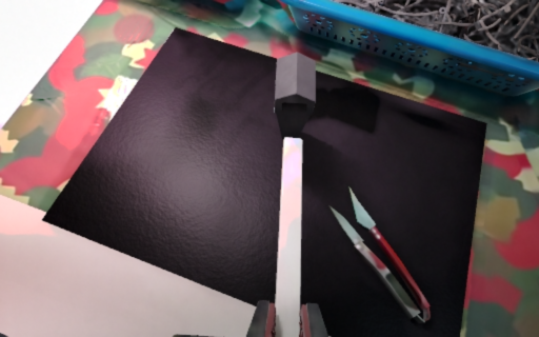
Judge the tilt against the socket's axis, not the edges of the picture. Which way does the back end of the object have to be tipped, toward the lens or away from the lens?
Away from the lens

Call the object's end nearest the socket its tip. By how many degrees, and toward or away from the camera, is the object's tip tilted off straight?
9.1 degrees, away from the camera.

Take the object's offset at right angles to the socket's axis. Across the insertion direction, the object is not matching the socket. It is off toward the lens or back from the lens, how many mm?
Back from the lens, 4.8 mm.
